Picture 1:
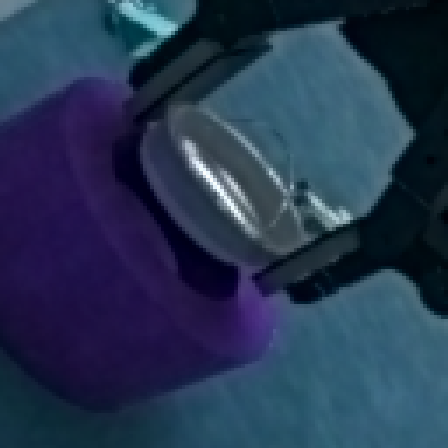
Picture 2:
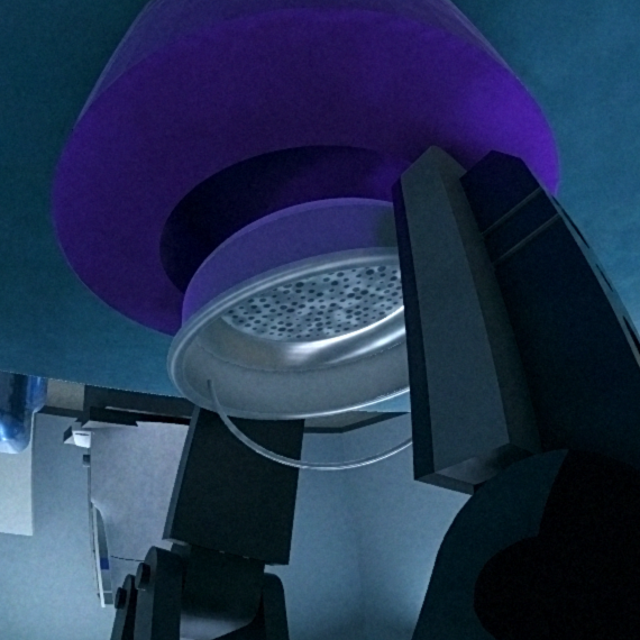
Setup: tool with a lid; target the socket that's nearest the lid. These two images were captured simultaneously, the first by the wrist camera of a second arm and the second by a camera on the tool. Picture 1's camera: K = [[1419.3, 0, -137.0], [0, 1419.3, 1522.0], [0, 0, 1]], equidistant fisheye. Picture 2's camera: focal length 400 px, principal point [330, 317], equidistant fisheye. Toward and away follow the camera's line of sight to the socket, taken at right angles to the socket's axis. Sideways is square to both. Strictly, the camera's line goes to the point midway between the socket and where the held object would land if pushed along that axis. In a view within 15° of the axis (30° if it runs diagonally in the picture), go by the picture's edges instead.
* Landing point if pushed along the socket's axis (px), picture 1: [178, 211]
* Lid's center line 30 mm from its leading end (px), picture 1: [287, 151]
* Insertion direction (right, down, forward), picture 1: [-0.68, -0.12, 0.72]
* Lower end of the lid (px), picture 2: [323, 285]

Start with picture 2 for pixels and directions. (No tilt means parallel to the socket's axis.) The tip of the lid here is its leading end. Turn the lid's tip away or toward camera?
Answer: toward

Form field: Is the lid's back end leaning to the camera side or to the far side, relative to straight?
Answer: The back end leans 5° to the camera side.
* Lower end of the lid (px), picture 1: [195, 204]
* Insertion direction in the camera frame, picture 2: [-0.11, -0.90, 0.41]
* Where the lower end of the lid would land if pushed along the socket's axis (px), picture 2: [320, 259]
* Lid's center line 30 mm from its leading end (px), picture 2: [363, 459]

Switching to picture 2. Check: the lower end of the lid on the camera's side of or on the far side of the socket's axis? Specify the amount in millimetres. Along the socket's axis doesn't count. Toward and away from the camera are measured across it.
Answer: 0 mm
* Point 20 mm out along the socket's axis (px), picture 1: [244, 187]
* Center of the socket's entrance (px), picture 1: [179, 215]

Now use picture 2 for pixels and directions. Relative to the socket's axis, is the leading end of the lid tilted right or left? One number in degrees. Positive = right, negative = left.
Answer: -5

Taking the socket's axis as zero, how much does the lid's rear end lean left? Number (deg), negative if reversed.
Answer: -5
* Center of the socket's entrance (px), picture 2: [313, 261]

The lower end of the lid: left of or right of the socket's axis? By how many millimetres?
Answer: Right, 1 mm

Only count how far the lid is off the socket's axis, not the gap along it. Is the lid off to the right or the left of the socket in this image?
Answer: The right
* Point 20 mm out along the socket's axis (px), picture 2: [325, 368]
